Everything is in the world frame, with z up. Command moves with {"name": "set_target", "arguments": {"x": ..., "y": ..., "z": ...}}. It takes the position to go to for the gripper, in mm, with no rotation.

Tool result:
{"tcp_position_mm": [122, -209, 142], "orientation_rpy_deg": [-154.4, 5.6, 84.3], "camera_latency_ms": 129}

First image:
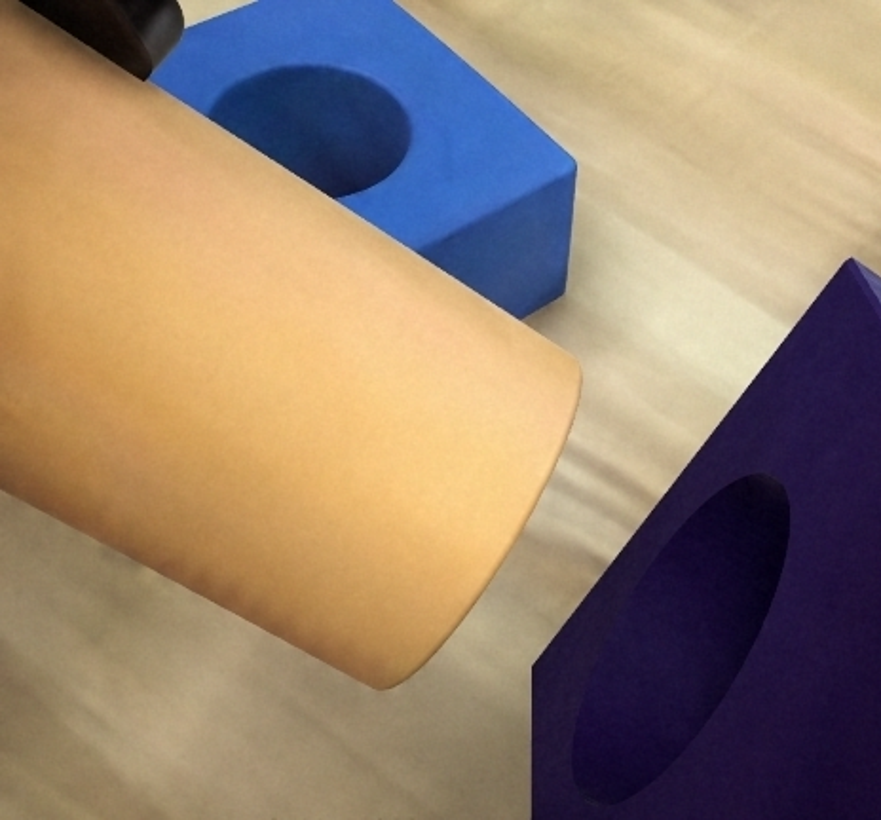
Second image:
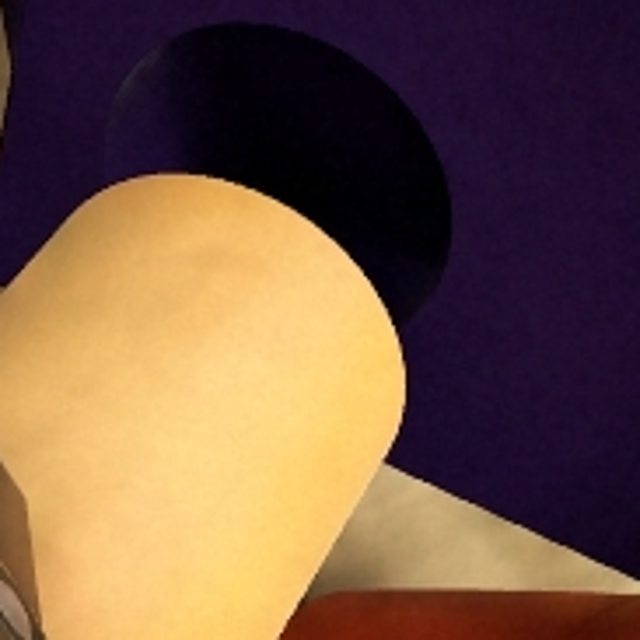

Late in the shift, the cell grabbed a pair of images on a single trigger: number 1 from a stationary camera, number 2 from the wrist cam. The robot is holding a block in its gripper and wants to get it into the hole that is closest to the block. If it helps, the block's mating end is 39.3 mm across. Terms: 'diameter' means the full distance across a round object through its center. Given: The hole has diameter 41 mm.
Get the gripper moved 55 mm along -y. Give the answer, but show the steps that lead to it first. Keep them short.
Now at [122, -209, 142]
Move by [0, -55, 0]
x: 122 + 0 = 122
y: -209 - 55 = -264
z: 142 + 0 = 142
Answer: {"name": "set_target", "arguments": {"x": 122, "y": -264, "z": 142}}
